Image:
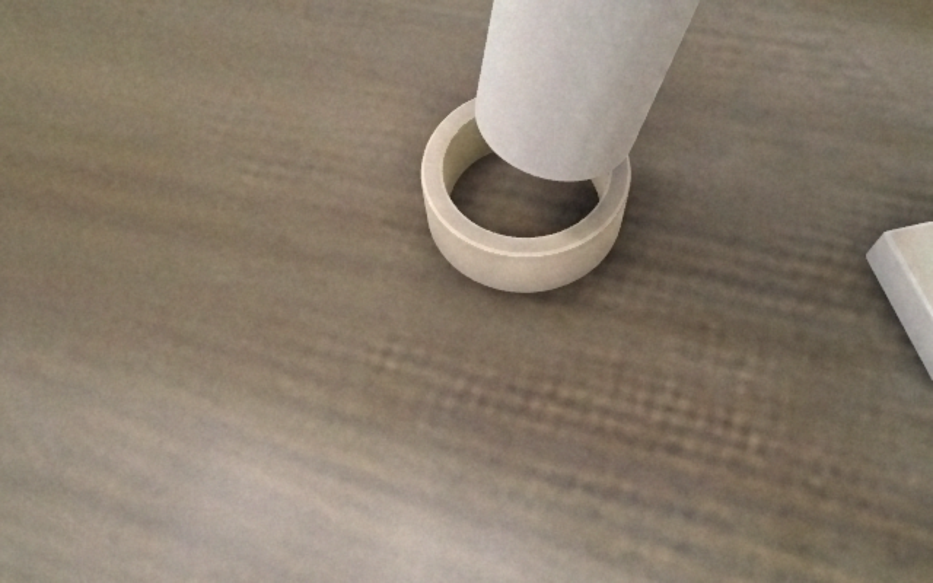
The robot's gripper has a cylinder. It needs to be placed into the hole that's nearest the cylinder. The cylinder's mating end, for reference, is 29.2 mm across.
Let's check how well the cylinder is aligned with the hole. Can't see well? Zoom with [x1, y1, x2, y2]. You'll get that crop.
[360, 0, 770, 410]
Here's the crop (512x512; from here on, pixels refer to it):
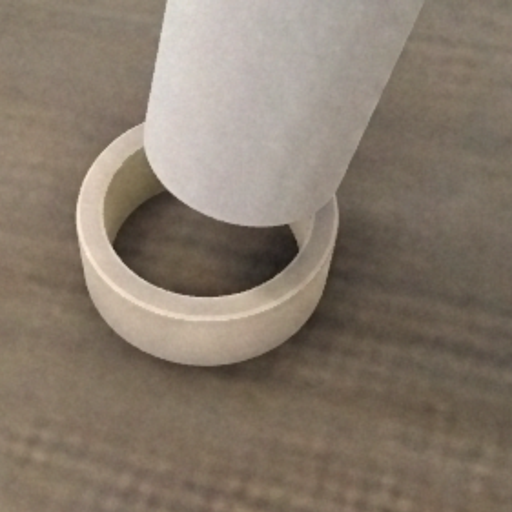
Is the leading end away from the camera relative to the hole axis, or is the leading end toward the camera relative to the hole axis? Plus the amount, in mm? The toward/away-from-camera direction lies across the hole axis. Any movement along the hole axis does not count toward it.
0.5 mm away
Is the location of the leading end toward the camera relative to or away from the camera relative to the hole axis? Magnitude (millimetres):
0.5 mm away
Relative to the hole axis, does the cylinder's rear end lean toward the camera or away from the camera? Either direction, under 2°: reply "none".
Away
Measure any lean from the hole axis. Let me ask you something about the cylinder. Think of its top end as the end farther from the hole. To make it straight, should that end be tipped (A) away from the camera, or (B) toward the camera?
B
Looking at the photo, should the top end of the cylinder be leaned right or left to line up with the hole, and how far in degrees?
Left, 9°
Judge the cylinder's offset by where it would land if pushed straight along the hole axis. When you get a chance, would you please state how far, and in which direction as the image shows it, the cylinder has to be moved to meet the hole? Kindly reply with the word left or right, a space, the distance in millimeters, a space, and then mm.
left 5.0 mm
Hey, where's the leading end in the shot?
(243, 147)
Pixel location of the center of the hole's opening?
(206, 205)
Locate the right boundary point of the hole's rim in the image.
(313, 210)
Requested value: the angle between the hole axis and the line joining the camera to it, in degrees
37
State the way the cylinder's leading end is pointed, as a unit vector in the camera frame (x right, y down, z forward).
[-0.12, 0.50, 0.85]
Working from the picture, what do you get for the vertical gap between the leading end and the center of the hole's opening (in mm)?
13.5
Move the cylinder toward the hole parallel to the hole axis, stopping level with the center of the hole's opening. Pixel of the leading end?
(239, 204)
